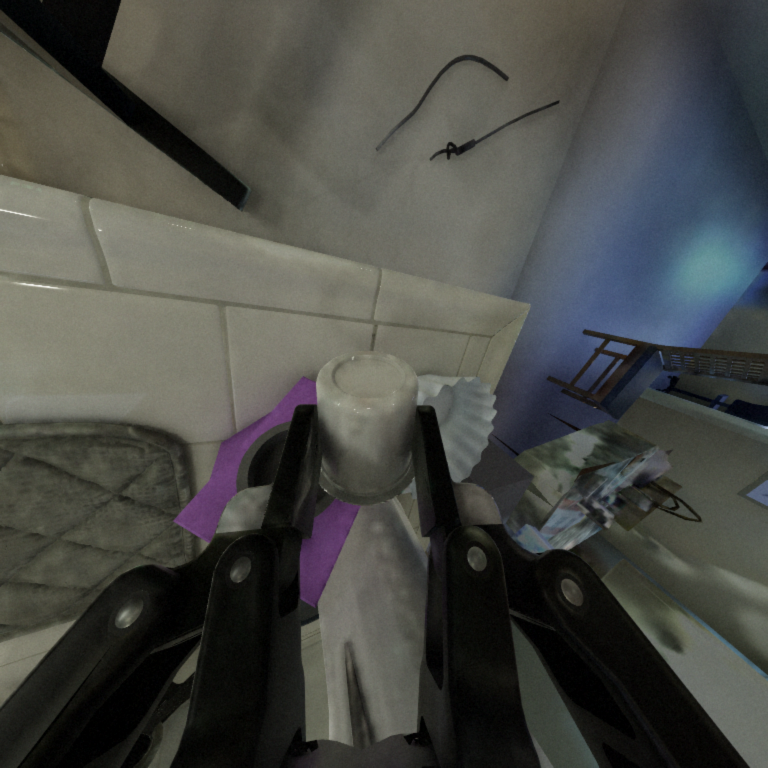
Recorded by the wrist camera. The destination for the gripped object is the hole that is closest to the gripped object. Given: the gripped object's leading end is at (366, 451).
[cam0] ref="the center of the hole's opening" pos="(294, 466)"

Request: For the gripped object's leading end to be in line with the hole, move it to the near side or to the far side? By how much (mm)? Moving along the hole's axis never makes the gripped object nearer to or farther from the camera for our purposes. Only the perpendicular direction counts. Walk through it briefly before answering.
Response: Leading end at (366, 451), hole at (294, 466)
Gap along the axis ≈ 38.9 mm
Pushed straight in, it lands at (360, 473)
Its miss has a component of 24.3 px to the near side
Scale that way ≈ 1.68 px/mm
Offset = 24.3 / 1.68 = 14.5 mm
So: 14.5 mm to the far side
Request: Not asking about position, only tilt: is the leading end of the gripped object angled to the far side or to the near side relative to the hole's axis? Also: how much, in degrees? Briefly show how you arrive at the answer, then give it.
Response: If it were straight, the gripped object would be seen about 20° from end-on
It's seen about 35° from end-on
Its tail end leans 35 - 20 = 15° to the far side, so its leading end points to the near side
So: 15° to the near side
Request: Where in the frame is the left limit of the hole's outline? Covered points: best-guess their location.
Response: (247, 478)
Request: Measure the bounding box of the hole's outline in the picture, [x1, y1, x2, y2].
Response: [247, 427, 337, 514]
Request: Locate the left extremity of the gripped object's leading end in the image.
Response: (311, 465)
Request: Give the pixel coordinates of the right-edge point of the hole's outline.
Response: (337, 455)
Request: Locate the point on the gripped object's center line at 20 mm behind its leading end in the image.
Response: (367, 422)
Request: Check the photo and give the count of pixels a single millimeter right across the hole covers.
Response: 1.8
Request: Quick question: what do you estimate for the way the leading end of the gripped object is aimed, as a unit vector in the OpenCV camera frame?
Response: [-0.07, 0.78, 0.62]
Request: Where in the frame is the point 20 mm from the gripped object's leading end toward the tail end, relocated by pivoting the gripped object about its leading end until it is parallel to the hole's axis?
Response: (370, 433)
